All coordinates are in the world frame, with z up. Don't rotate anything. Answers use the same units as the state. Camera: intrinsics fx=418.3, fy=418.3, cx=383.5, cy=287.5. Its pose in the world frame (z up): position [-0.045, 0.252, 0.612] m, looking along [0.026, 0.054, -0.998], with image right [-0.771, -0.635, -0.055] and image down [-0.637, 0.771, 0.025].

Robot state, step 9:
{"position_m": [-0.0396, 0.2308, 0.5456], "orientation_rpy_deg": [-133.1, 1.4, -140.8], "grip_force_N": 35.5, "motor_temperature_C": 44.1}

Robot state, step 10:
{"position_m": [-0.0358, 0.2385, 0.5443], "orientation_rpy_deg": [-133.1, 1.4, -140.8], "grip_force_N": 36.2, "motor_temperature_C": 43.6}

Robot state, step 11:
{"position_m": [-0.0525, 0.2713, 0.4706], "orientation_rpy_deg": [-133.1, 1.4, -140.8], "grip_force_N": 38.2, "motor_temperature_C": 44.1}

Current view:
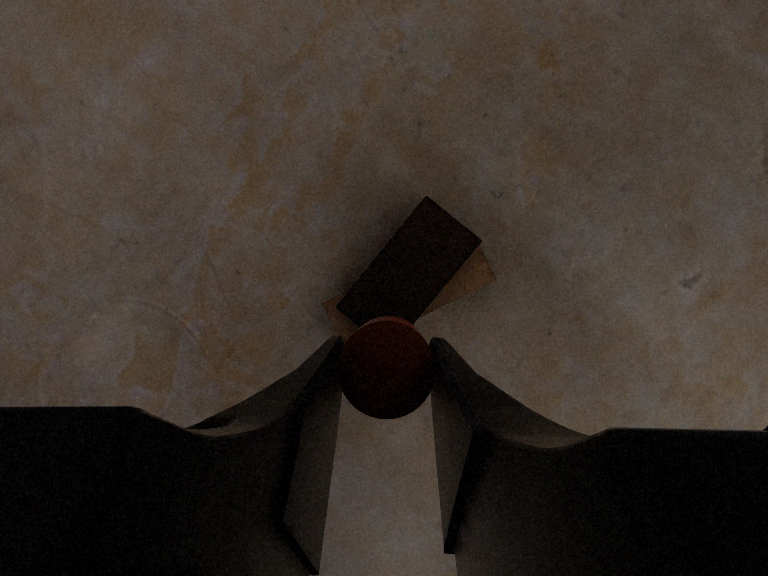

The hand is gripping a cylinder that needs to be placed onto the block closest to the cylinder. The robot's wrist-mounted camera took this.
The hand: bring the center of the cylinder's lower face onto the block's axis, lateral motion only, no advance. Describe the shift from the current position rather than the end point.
[0.0137, -0.0282, 0.0000]
